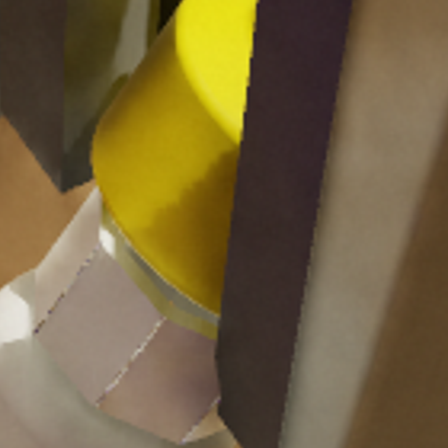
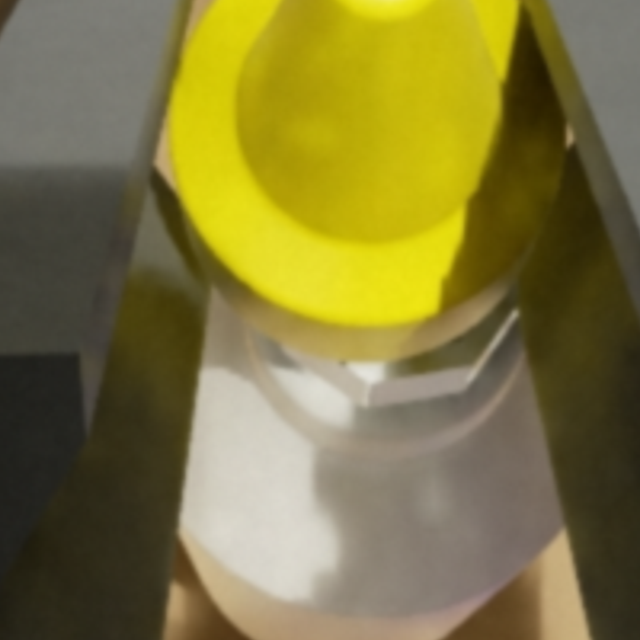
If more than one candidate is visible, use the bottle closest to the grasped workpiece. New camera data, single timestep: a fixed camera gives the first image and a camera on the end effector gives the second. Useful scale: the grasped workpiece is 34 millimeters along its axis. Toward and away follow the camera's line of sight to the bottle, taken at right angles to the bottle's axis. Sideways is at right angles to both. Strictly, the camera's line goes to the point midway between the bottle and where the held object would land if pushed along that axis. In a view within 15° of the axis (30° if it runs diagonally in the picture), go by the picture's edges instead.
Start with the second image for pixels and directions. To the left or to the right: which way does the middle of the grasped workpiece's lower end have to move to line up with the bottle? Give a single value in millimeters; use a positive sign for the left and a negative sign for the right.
-2.1

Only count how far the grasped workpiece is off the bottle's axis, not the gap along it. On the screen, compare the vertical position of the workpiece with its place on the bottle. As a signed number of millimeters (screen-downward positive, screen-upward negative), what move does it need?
+3.3 mm
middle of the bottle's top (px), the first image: (205, 257)
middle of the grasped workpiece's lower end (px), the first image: (229, 223)
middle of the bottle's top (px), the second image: (399, 246)
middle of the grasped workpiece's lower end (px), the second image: (362, 184)
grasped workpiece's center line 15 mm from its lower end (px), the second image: (370, 99)
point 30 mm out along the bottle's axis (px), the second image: (433, 66)
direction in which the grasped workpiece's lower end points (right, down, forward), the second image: [-0.01, 0.01, 1.00]
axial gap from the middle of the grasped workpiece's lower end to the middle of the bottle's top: 0.5 mm
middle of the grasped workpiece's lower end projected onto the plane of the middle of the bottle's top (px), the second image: (361, 187)
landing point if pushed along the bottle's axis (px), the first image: (225, 229)
